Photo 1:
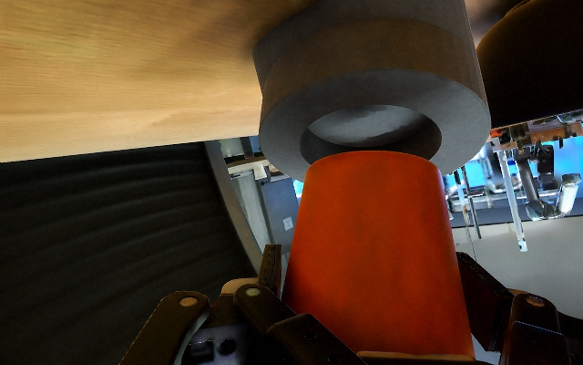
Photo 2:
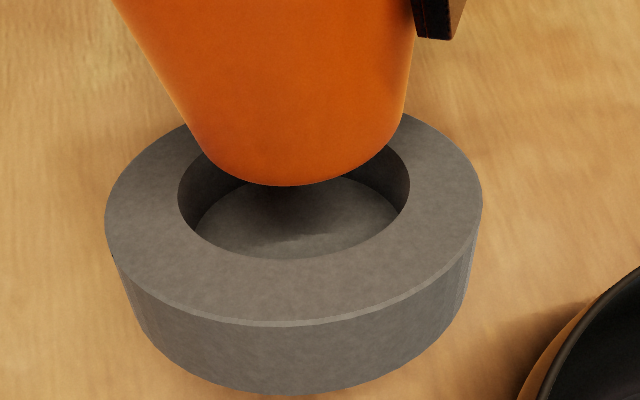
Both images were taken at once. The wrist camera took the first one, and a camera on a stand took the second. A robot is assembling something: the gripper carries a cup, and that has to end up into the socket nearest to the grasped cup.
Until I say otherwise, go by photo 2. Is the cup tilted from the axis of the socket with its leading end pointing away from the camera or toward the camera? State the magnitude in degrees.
Away, 10 degrees
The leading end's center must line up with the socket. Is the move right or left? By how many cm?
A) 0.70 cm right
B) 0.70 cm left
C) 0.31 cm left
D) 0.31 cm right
C
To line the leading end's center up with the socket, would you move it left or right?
Left
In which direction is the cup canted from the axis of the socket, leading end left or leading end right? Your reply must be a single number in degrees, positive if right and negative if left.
6
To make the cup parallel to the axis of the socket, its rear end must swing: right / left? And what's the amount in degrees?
Right, 6 degrees
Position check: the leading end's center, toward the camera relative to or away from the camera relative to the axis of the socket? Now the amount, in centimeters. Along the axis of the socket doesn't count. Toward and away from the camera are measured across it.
Away, 0.71 cm
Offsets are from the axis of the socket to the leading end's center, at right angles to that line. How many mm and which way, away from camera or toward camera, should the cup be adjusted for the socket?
7.1 mm toward the camera.
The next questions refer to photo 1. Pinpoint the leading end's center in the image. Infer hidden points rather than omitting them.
x=370, y=169
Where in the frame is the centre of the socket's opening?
x=367, y=148
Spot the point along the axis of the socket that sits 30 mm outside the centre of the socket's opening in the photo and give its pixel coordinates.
x=369, y=206
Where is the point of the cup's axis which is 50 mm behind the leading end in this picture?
x=369, y=287
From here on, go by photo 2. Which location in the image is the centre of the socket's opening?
x=293, y=179
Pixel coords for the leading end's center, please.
x=300, y=118
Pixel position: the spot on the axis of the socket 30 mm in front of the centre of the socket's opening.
x=285, y=81
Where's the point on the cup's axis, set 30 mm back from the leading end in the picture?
x=281, y=20
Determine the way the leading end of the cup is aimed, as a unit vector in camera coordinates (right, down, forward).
[0.12, 0.66, 0.74]
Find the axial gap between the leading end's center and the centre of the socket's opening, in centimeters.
1.54 cm
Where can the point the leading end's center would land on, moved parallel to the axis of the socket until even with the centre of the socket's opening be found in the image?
x=303, y=164
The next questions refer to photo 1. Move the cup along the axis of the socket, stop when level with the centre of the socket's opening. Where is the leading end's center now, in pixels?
x=369, y=139
